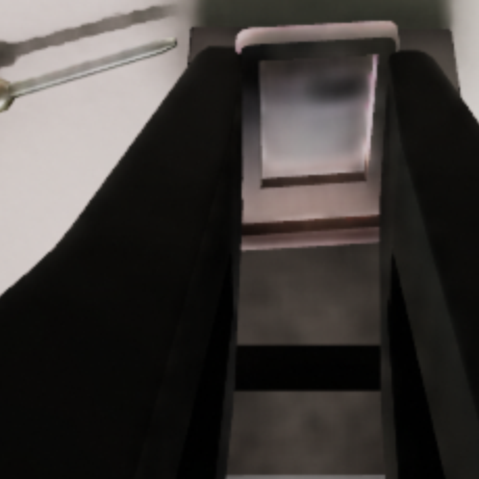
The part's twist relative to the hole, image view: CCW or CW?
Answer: CCW
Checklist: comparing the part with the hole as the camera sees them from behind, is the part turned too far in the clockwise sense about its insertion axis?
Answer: No
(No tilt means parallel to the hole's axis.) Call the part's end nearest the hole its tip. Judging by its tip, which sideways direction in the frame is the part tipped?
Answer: Right
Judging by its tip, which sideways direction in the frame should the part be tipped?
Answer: Left
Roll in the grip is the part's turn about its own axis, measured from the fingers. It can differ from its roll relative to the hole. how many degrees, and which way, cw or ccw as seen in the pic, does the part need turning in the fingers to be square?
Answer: 4° cw
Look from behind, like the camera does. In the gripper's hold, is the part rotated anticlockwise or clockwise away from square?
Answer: It's rotated anticlockwise by 4 degrees.
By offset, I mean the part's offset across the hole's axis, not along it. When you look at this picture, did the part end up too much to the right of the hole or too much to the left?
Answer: left
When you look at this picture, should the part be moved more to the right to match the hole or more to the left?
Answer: right
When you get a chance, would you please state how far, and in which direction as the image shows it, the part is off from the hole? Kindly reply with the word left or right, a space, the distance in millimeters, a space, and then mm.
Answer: left 2.0 mm
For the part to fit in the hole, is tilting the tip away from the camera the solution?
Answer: No
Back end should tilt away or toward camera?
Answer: away
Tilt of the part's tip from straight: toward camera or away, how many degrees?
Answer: Away, 2°
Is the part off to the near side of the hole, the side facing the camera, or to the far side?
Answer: near
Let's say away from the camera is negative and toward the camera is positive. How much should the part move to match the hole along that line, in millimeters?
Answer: -3.0 mm
